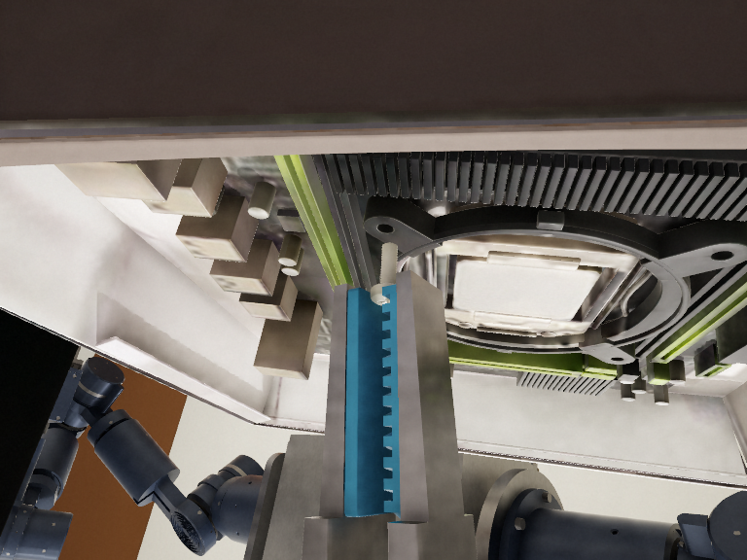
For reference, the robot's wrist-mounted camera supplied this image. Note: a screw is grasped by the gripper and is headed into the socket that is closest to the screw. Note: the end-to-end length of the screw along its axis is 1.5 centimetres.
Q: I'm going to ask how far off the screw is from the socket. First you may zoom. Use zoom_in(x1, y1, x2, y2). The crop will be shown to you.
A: zoom_in(320, 190, 460, 330)
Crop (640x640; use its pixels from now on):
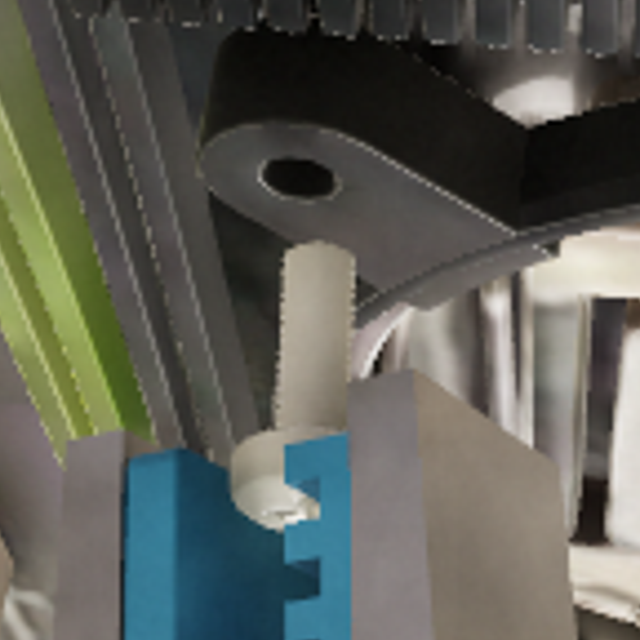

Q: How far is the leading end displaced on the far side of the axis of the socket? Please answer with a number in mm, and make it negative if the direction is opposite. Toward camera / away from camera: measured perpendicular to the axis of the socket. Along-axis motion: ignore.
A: -2.0

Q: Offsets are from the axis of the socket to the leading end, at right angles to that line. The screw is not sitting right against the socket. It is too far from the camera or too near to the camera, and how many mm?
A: Too near to the camera, by 2.0 mm.

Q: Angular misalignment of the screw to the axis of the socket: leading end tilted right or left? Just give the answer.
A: Left

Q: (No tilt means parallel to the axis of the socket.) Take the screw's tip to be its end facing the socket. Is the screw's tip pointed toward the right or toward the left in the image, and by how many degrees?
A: Toward the left, 6°

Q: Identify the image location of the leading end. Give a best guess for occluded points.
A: (319, 254)

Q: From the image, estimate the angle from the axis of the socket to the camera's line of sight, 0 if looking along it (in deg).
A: 59°

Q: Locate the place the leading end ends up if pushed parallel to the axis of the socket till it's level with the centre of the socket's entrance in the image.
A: (334, 167)

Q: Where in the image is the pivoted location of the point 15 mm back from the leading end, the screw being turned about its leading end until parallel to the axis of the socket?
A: (277, 505)
